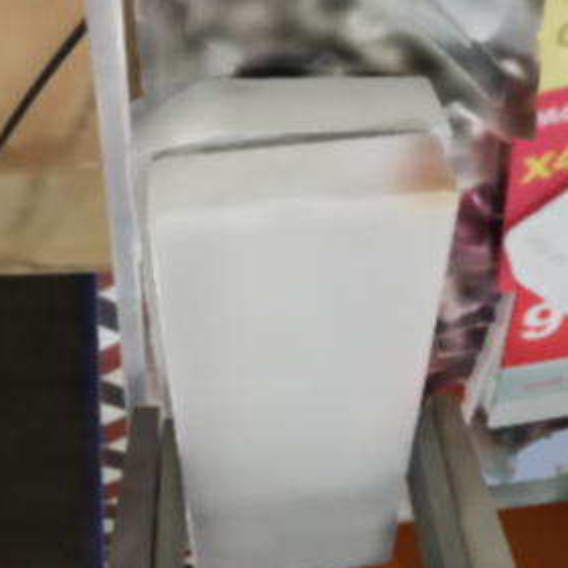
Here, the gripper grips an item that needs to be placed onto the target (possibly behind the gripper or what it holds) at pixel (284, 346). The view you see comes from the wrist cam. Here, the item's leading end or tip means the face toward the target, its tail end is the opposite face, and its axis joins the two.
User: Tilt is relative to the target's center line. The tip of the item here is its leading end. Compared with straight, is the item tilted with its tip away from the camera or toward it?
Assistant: It's tilted with its tip away from the camera.

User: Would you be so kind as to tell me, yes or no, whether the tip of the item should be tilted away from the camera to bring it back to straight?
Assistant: No

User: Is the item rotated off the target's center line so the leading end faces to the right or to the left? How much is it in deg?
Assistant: Right, 1°

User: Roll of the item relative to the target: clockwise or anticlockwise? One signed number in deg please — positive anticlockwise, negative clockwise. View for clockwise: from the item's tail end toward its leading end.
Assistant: 1

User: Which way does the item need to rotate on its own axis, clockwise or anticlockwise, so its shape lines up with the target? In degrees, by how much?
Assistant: Clockwise, 1°

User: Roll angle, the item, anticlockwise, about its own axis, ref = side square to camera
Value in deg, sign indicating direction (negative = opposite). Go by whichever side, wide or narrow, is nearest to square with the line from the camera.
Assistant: -9
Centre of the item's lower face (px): (291, 377)
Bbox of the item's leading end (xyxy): [146, 131, 443, 536]
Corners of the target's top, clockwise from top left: (120, 145), (461, 114), (381, 466), (171, 495)
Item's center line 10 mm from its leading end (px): (303, 430)
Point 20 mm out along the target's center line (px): (309, 456)
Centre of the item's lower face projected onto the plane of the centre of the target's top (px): (284, 345)
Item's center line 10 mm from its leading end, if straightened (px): (304, 433)
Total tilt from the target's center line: 4°
